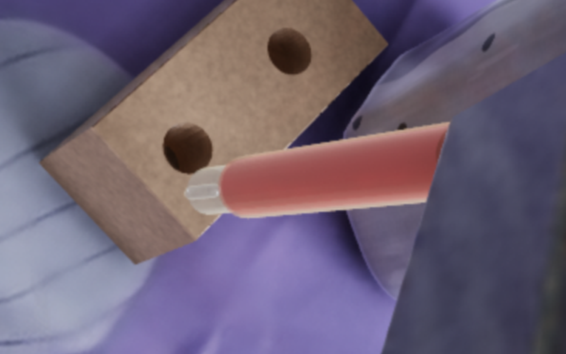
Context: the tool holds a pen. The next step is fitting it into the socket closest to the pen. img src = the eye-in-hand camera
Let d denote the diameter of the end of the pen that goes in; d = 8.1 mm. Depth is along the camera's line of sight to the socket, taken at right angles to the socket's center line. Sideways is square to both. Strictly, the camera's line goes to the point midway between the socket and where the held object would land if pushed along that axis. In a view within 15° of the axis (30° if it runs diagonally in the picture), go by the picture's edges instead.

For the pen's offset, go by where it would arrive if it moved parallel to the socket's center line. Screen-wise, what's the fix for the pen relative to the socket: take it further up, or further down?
Take it further up on the screen.
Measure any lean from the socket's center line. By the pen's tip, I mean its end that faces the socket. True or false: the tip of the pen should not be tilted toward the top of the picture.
True
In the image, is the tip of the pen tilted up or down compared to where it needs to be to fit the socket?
up
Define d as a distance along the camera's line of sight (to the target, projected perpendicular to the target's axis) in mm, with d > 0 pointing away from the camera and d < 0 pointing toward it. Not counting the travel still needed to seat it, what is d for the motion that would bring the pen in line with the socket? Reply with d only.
5.3
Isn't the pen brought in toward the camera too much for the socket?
Yes
